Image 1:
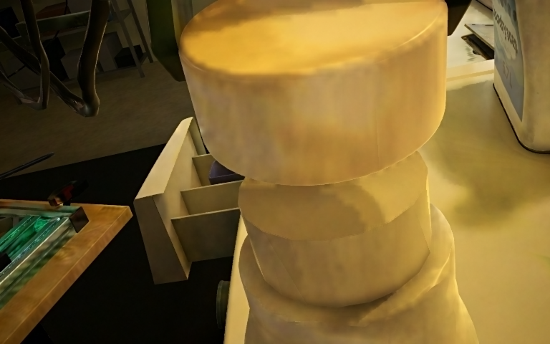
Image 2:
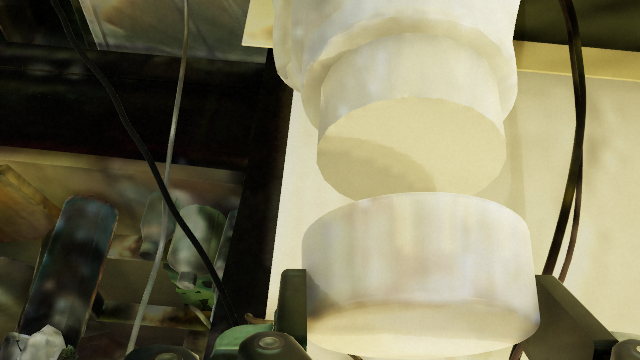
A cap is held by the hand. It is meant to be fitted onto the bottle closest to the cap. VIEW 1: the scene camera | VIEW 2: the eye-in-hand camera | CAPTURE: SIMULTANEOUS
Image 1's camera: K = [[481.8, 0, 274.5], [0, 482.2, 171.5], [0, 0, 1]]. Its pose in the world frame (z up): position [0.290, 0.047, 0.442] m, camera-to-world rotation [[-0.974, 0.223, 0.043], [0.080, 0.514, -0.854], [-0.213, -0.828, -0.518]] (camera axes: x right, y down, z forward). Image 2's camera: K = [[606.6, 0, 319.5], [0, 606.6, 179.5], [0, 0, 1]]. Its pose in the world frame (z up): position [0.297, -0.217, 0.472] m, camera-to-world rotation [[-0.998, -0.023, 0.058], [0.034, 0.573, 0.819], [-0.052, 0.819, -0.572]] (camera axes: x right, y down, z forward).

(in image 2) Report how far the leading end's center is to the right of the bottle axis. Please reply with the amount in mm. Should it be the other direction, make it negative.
-0.2
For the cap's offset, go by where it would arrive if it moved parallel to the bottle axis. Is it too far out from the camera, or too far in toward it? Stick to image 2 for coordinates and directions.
Too far out from the camera, 4.7 mm.
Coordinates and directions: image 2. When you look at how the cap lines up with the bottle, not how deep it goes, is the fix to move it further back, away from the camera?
No
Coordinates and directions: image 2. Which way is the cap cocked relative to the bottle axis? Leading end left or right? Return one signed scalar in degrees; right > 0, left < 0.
-1
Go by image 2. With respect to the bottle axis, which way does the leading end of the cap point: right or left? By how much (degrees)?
1° left
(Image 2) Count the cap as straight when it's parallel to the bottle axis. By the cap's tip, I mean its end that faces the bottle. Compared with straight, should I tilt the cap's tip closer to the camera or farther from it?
Farther from the camera.
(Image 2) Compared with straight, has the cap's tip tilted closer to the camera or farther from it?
Closer to the camera.
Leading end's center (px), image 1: (319, 110)
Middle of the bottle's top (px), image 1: (329, 177)
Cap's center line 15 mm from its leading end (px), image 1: (312, 57)
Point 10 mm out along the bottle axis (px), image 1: (323, 148)
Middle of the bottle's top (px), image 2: (409, 161)
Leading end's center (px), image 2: (412, 239)
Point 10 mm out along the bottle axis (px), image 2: (410, 189)
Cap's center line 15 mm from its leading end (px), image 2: (415, 291)
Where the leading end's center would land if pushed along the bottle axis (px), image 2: (409, 170)
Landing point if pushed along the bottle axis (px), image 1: (333, 185)
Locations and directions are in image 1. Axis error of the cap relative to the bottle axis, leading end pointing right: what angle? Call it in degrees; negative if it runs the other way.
-2
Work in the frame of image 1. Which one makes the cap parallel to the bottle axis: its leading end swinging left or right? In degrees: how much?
2° right
